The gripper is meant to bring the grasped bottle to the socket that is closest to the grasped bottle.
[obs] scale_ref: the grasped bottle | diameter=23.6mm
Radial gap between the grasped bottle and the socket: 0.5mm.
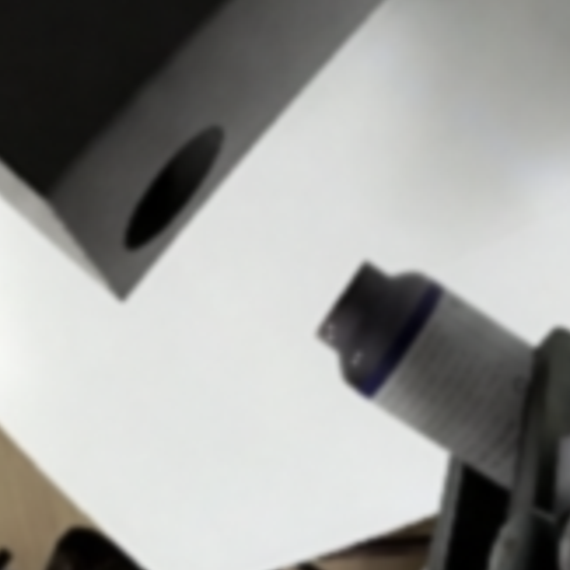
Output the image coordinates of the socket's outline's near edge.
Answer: [157, 175]

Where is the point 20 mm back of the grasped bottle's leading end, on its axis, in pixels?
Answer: [436, 362]

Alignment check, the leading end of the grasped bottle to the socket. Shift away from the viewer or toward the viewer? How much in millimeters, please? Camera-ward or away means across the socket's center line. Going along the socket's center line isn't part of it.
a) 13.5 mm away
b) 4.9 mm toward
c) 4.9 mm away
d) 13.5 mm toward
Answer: d

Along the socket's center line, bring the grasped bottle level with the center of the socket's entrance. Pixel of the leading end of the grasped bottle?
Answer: [199, 189]

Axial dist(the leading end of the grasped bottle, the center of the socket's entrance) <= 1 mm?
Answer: no

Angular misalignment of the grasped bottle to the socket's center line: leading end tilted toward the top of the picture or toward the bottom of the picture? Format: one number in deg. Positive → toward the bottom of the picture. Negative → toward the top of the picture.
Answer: 3

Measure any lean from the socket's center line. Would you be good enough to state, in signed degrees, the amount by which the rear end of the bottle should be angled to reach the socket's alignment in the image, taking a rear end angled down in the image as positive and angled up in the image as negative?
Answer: +3°

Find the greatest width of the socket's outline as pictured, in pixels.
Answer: 154

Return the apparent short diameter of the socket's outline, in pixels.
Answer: 41

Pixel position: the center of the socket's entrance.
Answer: [174, 188]

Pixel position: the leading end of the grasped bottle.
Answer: [339, 297]

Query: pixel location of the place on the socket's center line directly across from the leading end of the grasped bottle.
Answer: [327, 307]

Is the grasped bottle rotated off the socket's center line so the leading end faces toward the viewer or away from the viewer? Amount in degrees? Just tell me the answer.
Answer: 2 deg toward

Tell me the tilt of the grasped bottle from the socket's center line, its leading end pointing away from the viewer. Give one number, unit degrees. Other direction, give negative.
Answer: -2

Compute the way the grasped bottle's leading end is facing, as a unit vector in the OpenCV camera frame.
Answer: [-0.82, -0.57, -0.06]

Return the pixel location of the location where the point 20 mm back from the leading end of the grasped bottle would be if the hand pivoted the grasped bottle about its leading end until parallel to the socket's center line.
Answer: [433, 367]

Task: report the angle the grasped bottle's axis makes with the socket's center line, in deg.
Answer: 3
